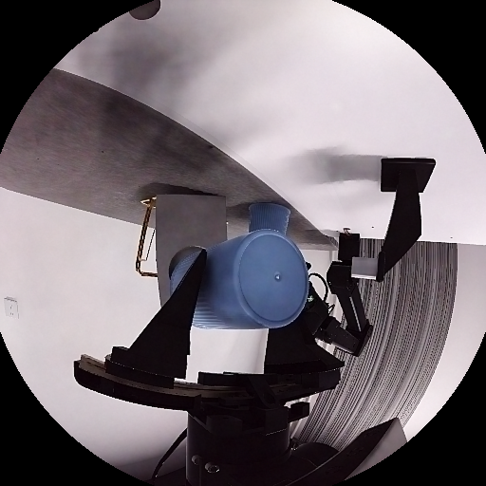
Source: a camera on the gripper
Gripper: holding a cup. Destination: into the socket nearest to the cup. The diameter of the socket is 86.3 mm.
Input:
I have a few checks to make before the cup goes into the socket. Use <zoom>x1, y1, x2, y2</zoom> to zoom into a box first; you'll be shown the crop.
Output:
<zoom>120, 200, 340, 420</zoom>
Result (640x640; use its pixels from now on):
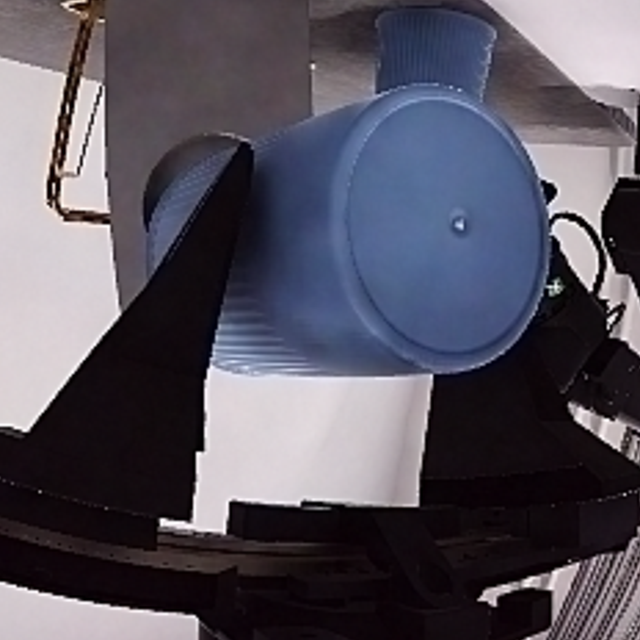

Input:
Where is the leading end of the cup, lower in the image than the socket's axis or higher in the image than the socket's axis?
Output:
Lower

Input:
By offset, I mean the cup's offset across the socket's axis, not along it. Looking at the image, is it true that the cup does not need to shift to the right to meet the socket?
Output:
No

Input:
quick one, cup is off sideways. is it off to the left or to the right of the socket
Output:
to the left

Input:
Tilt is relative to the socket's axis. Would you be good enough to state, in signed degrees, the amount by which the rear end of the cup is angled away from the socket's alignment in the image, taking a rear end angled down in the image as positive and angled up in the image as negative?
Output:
-14°

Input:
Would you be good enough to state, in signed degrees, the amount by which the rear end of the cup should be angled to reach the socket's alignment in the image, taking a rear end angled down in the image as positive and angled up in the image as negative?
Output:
+14°

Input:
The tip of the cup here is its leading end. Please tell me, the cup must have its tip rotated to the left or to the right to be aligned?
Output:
To the right.

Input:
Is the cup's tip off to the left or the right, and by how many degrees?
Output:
The left, 7°
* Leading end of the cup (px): [259, 260]
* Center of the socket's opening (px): [218, 209]
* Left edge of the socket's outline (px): [142, 210]
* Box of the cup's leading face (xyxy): [144, 149, 358, 375]
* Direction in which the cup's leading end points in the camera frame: [-0.52, 0.29, 0.80]

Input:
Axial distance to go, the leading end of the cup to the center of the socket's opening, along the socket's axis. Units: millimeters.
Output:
Unclear when looking along the axis: roughly 85 to 116 mm. A side view would help.
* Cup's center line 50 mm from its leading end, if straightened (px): [304, 294]
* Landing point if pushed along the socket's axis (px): [212, 223]
